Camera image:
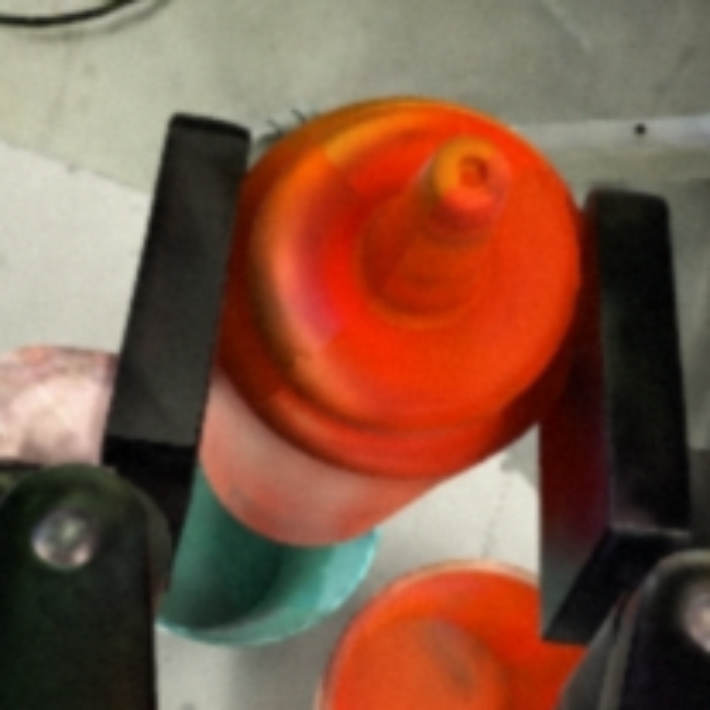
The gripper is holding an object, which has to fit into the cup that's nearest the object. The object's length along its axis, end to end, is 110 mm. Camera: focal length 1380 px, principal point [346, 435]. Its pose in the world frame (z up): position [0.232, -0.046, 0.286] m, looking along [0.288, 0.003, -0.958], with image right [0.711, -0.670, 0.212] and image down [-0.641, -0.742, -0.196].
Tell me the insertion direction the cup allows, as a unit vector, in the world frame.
[0.00, 0.00, -1.00]
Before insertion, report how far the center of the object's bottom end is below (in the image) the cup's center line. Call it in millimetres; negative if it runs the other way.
-7
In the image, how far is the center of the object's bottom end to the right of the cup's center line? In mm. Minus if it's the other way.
8
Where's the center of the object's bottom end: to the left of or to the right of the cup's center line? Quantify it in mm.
right, 8 mm
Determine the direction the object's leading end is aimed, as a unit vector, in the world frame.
[0.14, 0.03, -0.99]
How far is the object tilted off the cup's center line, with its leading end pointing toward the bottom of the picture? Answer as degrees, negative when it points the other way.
-7.0
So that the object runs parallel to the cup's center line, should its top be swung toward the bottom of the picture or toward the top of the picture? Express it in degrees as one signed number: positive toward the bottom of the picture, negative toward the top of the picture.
-7.0
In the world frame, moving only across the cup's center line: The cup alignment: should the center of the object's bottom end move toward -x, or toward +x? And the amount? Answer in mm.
-x, 10 mm
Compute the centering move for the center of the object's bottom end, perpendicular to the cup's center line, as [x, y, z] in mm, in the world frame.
[-10.4, 0.4, 0.0]
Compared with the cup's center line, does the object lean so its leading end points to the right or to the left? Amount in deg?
right, 4.5°
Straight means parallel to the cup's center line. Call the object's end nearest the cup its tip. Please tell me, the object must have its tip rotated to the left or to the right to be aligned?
To the left.
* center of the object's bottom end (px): [312, 431]
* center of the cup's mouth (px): [238, 498]
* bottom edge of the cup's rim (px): [235, 643]
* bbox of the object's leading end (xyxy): [197, 318, 424, 545]
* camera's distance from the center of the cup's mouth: 22.5 cm
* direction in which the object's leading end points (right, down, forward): [-0.13, 0.08, 0.99]
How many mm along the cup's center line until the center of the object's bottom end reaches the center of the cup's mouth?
Unclear when looking along the axis: about 14 to 37 mm. A look from the side would help.
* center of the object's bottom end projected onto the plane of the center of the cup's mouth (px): [285, 459]
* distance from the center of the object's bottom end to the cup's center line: 10 mm
